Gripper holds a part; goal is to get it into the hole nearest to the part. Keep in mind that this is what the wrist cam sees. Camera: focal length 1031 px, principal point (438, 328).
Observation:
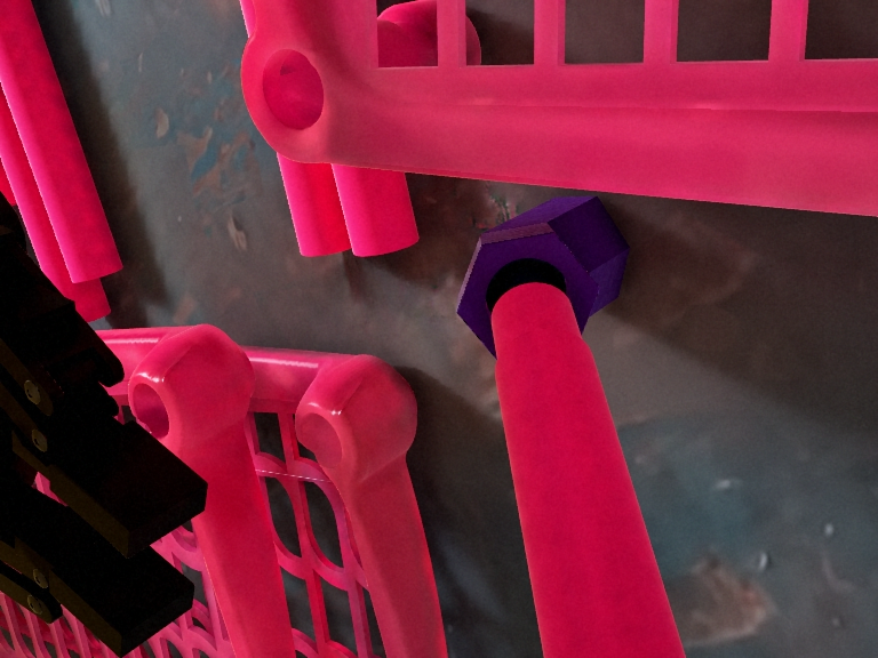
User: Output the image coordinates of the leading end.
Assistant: (531, 315)
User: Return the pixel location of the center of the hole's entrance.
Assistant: (528, 300)
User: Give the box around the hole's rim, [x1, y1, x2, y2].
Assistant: [485, 258, 571, 342]
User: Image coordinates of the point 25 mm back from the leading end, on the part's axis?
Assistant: (544, 370)
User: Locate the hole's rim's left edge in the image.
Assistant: (485, 300)
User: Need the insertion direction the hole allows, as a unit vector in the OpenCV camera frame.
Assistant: [0.03, -0.19, 0.98]
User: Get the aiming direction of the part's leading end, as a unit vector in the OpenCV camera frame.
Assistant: [-0.06, -0.58, 0.82]
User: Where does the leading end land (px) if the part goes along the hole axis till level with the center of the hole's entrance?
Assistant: (530, 311)
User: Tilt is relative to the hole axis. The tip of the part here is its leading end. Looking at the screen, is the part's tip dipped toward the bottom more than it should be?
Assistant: No
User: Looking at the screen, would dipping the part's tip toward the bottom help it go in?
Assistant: Yes
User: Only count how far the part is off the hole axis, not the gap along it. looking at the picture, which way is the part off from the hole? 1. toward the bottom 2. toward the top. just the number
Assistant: 1
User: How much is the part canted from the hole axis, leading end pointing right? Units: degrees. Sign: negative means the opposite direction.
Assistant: -5.4
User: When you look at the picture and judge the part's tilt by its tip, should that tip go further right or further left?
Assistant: The tip should go further right.
